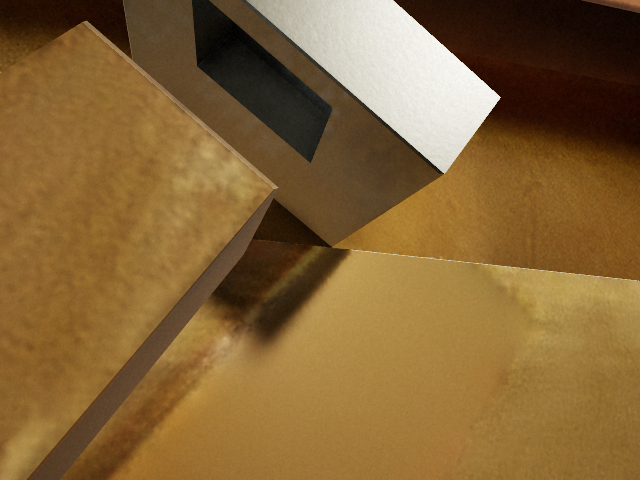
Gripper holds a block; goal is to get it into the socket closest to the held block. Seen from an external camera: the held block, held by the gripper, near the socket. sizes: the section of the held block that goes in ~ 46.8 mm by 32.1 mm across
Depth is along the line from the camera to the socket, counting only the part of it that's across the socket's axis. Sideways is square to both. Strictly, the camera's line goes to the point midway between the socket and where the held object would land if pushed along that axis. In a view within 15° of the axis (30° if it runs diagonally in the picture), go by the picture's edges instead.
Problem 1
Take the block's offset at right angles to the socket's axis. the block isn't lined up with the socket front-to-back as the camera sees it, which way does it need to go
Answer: back, away from the camera
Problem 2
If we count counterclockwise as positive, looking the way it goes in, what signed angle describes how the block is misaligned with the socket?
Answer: -2°
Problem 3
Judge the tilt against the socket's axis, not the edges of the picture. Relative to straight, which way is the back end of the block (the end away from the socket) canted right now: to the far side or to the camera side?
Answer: Camera side
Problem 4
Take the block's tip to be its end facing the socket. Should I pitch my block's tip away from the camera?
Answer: No.
